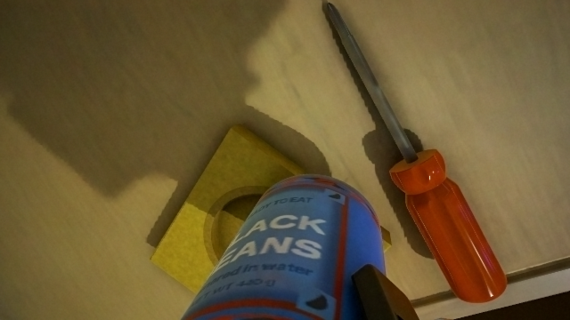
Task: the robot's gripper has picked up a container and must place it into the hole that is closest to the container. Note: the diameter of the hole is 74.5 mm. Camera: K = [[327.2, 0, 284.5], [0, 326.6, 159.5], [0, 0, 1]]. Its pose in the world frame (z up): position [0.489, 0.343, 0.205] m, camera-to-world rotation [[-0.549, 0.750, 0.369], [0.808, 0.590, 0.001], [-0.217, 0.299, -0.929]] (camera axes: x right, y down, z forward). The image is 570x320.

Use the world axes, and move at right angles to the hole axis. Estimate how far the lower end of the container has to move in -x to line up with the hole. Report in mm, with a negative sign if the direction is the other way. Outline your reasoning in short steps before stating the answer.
Move right ≈ -27.1 mm, along [-0.26, 0.97, 0.00]
Move away from the camera ≈ 35.9 mm, along [0.97, 0.26, 0.00]
x: -27.1 × -0.26 + 35.9 × 0.97 = 41.9 mm
Answer: -41.9
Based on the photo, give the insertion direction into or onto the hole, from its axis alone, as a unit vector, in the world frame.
[0.00, 0.00, -1.00]
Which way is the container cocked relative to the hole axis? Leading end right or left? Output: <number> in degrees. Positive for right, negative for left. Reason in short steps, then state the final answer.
Leading end at (314, 233)
50 mm back along its center line: (299, 295)
If it were straight, that would be at (298, 292)
The difference has a component of 1.3 px right
At about 2.36 px/mm, that's 1.3 / 2.36 = 0.6 mm
Its rear end leans asin(0.6 / 50) = 1° that way, so its leading end points left
Answer: -1
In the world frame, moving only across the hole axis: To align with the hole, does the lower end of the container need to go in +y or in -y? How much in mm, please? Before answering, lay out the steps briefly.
Move right ≈ -27.1 mm, along [-0.26, 0.97, 0.00]
Move away from the camera ≈ 35.9 mm, along [0.97, 0.26, 0.00]
y: -27.1 × 0.97 + 35.9 × 0.26 = -17.0 mm
Answer: 17.0 mm -y
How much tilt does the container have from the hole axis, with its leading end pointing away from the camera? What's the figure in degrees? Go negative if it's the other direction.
-1
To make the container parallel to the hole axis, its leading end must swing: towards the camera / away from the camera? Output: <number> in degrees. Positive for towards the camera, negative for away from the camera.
-1
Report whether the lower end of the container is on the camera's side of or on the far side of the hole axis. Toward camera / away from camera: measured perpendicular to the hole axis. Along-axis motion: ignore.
camera's side
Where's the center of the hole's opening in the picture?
(262, 244)
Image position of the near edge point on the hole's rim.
(279, 198)
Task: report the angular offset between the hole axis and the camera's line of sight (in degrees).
36
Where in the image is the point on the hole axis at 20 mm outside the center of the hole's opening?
(253, 262)
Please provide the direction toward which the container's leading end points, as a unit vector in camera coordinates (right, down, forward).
[0.21, -0.32, 0.92]
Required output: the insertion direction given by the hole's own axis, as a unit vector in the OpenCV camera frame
[0.22, -0.30, 0.93]
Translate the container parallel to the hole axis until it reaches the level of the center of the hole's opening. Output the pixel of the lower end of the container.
(318, 217)
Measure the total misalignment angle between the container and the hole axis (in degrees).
1
